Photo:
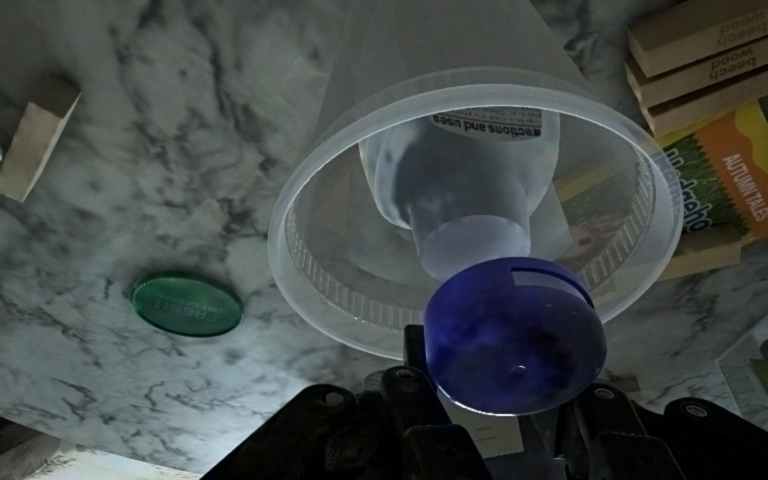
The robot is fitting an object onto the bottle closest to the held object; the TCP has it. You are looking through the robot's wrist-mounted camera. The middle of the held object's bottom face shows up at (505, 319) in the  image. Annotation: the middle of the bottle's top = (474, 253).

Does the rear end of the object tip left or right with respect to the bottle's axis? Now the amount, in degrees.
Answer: right, 2°
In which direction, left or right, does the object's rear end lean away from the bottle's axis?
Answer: right
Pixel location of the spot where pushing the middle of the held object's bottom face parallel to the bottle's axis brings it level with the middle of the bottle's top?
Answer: (492, 250)
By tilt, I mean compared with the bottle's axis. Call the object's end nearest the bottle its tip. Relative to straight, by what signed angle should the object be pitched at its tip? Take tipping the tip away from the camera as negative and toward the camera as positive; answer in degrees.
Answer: +11°
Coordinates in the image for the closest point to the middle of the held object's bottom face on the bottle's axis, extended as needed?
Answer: (485, 322)
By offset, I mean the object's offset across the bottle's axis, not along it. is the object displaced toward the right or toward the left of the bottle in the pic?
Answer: toward the right
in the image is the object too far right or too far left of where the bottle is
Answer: too far right
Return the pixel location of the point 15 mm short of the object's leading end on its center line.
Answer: (517, 369)
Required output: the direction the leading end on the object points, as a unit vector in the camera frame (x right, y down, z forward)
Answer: [0.01, -0.61, 0.79]
